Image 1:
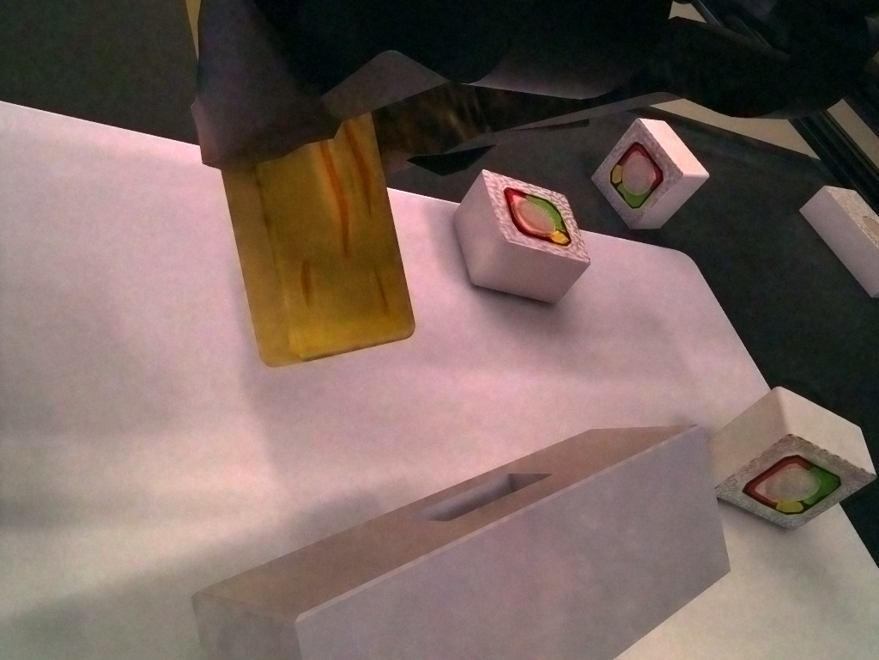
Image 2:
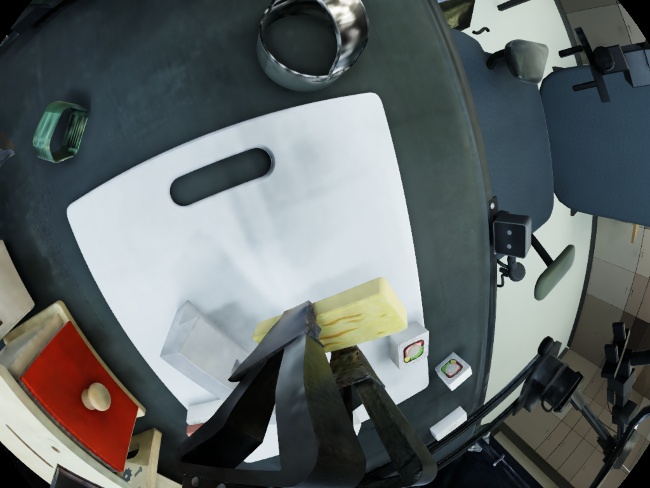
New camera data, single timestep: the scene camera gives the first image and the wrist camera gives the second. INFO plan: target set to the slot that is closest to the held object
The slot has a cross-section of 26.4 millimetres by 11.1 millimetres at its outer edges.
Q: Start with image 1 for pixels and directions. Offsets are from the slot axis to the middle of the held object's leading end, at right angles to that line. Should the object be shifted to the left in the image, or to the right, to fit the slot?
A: It should be shifted to the right.

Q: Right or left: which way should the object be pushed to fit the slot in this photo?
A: It should be pushed to the right.

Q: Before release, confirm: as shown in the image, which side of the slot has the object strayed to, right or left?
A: Left
